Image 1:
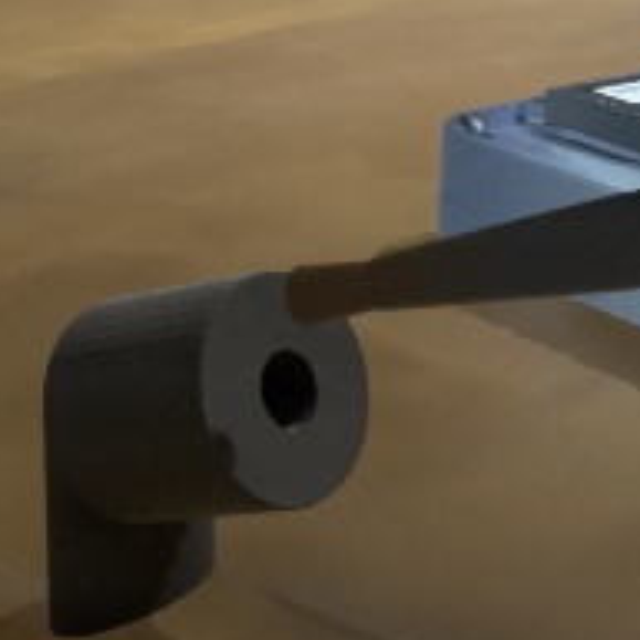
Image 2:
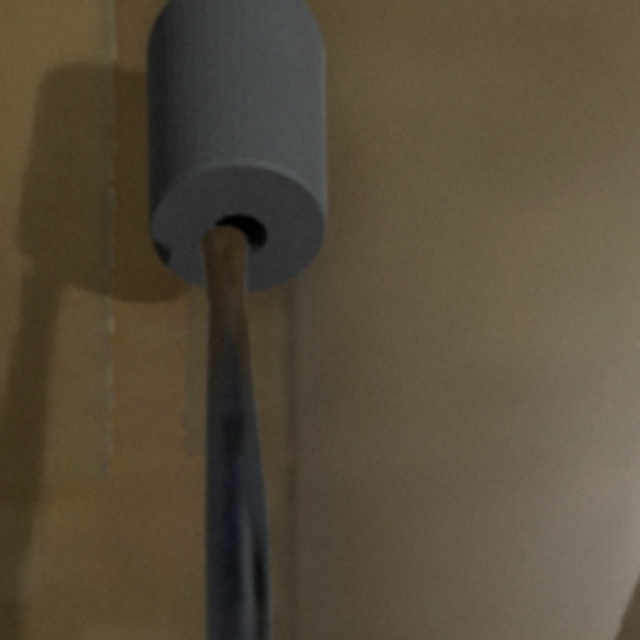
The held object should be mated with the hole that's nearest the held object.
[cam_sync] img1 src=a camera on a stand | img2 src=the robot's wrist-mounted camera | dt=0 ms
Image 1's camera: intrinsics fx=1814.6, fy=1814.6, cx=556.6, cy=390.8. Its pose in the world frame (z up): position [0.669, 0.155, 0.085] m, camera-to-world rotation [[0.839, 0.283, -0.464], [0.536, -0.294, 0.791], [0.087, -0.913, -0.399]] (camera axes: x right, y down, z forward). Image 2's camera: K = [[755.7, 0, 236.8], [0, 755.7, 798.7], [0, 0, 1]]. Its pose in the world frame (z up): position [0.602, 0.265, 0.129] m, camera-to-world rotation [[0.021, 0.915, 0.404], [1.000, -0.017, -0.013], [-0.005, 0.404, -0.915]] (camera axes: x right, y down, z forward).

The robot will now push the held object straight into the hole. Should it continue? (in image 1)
No. Move the held object 7.5 mm toward the bottom of the picture and 2.9 mm away from the viewer. Then push it straight in.
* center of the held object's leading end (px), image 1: (306, 296)
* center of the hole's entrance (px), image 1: (289, 389)
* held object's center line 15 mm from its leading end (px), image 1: (448, 272)
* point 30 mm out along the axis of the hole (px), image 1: (573, 351)
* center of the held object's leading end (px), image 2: (223, 243)
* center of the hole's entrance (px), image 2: (238, 236)
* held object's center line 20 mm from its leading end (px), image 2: (228, 431)
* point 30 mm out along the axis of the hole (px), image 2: (242, 492)
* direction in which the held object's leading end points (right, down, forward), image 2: [-0.03, -1.00, -0.02]
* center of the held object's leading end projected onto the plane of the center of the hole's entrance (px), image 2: (222, 183)
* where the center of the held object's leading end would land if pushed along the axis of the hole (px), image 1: (251, 306)
